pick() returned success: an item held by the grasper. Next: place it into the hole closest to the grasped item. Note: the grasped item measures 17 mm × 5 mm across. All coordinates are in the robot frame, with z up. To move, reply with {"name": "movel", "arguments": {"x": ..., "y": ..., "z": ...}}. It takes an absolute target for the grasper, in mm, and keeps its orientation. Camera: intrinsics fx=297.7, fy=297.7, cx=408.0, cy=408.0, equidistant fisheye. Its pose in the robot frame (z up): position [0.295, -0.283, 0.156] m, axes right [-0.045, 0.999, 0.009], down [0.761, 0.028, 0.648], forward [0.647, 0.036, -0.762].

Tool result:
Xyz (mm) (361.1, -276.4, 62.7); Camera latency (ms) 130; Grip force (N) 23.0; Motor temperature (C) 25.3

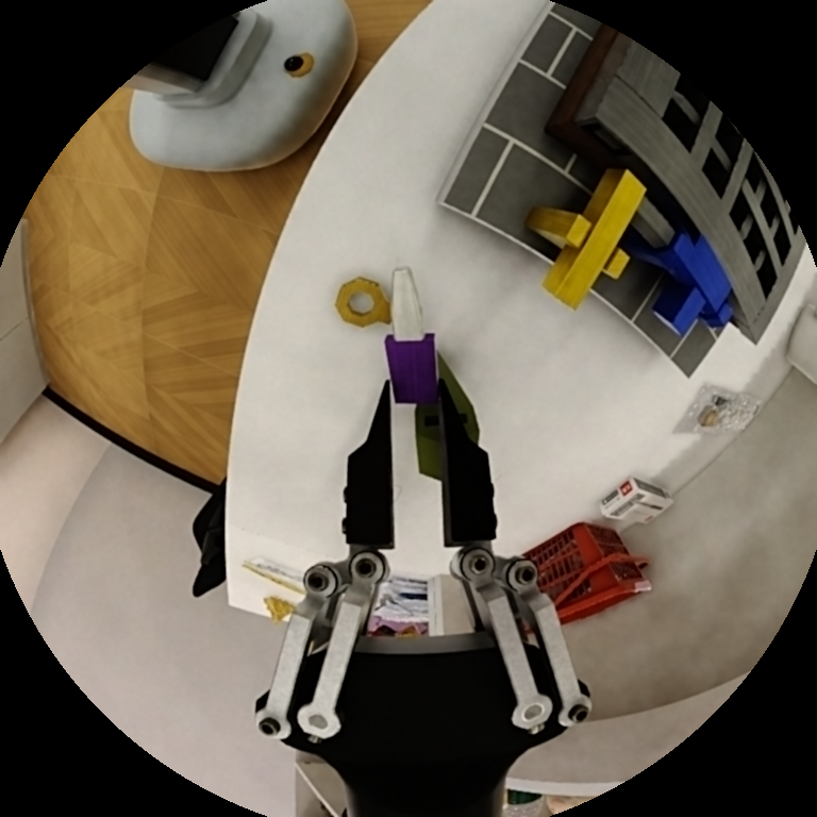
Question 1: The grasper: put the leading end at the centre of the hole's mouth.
{"name": "movel", "arguments": {"x": 371.2, "y": -263.6, "z": 62.5}}
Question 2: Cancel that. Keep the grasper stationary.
{"name": "movel", "arguments": {"x": 361.1, "y": -276.4, "z": 62.7}}
